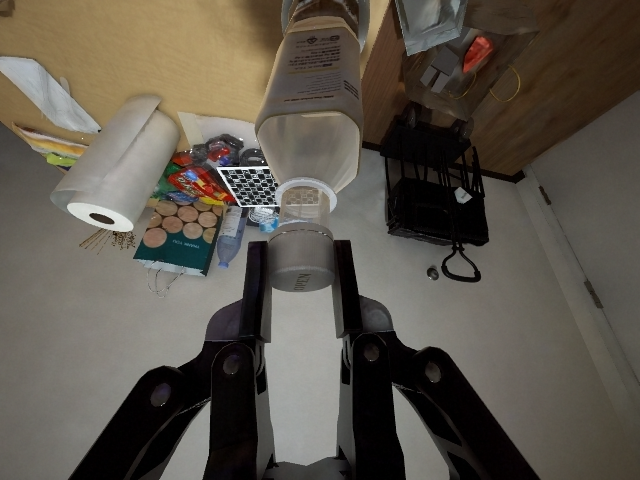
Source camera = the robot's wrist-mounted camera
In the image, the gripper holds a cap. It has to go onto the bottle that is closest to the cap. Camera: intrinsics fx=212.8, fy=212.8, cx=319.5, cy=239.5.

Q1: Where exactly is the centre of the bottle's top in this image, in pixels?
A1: [302, 233]
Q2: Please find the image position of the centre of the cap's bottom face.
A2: [301, 240]
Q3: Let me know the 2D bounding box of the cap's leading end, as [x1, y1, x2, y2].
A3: [268, 221, 333, 254]
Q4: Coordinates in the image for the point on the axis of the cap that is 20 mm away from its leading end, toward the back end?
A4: [301, 280]
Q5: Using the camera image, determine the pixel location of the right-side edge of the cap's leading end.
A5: [332, 241]
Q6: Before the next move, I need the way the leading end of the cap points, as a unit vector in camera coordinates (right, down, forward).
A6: [-0.06, -0.86, 0.51]
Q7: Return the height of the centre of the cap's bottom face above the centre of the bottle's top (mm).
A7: 3.7 mm
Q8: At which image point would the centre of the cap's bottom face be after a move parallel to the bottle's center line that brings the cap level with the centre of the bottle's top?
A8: [302, 233]
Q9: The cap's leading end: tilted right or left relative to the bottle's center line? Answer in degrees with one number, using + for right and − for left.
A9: -6
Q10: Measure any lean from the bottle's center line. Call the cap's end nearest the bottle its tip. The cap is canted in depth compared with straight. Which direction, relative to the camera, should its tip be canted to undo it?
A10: Toward the camera
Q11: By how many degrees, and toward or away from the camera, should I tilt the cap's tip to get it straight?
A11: 5 degrees, toward the camera.
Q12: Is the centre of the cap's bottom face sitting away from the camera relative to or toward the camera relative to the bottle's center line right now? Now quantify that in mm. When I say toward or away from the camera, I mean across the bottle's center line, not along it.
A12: away, 0.3 mm
